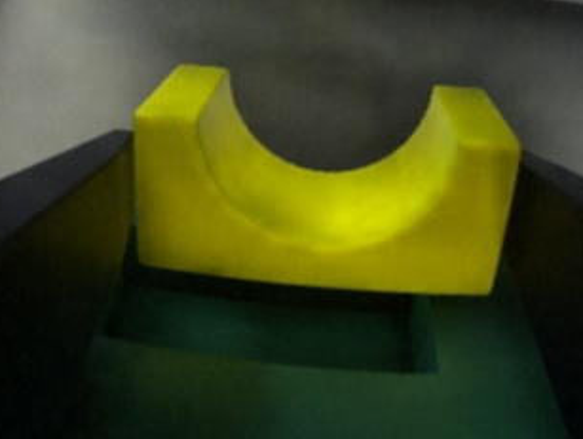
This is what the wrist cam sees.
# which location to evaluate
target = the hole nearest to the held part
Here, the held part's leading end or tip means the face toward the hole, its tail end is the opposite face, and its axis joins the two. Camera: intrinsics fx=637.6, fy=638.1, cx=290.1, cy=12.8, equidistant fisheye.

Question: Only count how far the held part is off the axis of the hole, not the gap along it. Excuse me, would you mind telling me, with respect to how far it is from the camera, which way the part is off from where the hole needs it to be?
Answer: Too far from the camera
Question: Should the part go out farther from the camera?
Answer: No
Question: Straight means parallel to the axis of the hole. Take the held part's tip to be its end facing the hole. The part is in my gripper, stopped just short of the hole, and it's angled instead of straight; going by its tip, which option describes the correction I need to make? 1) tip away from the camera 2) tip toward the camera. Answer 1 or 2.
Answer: 1
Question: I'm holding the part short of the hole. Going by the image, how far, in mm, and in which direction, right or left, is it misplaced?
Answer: 10.1 mm, right
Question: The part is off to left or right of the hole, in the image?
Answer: Right
